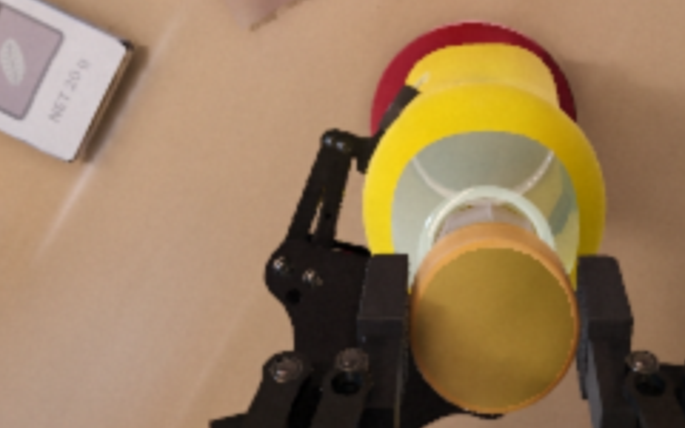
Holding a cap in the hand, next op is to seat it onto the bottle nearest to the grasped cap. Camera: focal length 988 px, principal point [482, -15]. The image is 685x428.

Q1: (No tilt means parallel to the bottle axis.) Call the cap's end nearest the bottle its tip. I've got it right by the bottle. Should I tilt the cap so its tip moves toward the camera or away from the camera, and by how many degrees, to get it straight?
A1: Tip toward the camera, 6°
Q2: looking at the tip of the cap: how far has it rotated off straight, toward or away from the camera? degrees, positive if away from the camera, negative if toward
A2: +6°
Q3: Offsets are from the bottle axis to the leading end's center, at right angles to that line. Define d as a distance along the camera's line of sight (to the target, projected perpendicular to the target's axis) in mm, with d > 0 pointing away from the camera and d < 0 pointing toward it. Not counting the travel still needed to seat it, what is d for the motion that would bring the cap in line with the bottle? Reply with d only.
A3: 2.7
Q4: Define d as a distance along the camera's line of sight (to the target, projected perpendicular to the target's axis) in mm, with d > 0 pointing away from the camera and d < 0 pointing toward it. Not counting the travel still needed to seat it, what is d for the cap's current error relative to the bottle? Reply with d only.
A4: -2.7
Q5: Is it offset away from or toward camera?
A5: Toward
